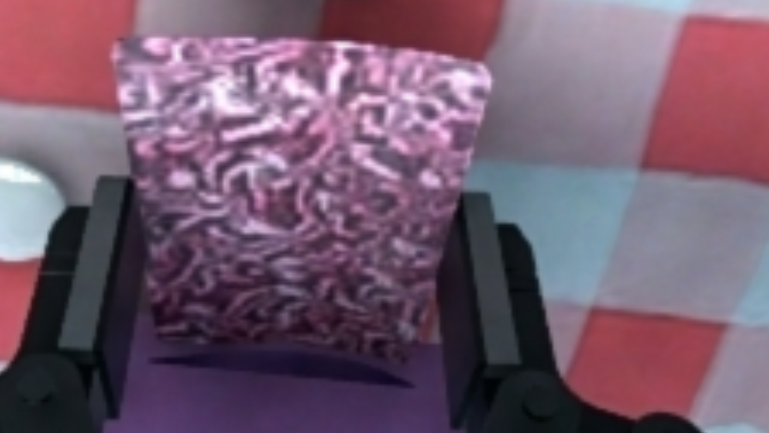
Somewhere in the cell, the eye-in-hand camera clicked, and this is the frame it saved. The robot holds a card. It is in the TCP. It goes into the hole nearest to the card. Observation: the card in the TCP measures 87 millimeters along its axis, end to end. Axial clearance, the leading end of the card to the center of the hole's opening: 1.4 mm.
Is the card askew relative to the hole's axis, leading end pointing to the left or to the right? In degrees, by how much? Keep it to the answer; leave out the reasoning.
Right, 1°
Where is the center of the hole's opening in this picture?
(281, 362)
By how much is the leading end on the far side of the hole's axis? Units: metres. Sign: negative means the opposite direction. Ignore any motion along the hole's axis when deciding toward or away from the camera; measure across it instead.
0.0027
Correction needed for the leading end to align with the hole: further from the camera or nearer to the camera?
Nearer
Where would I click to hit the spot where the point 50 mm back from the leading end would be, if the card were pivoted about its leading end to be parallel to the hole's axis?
(296, 204)
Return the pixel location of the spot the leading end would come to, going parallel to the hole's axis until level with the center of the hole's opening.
(284, 352)
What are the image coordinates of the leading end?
(284, 348)
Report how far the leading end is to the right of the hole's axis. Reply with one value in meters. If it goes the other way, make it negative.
0.0004
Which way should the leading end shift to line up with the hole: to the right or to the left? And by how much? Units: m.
Left, 0.0004 m
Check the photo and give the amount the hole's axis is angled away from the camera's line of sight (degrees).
30°
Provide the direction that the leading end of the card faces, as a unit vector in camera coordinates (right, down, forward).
[-0.05, 0.64, 0.77]
